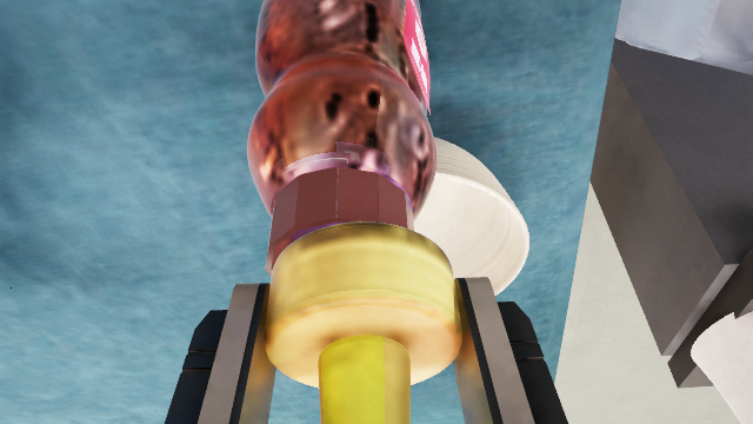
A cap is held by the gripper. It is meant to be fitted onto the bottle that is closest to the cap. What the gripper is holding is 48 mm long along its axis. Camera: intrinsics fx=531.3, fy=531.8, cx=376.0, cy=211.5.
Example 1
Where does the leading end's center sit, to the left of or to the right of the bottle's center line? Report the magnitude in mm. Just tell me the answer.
4.9 mm right

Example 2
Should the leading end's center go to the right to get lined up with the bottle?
no

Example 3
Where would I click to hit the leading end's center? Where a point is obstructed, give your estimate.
(362, 276)

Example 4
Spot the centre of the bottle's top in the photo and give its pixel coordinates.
(341, 267)

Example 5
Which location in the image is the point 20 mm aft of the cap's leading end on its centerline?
(364, 357)

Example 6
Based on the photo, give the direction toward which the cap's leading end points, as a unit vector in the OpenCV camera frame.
[-0.04, -0.74, 0.67]

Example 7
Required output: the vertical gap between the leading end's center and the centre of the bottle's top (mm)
2.6

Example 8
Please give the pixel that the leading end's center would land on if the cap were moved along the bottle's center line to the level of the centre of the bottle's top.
(362, 267)

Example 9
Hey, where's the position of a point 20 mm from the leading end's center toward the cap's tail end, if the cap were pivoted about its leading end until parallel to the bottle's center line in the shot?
(363, 358)

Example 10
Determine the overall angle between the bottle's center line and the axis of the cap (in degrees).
1

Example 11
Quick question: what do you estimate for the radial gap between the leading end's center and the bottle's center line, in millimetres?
4.9
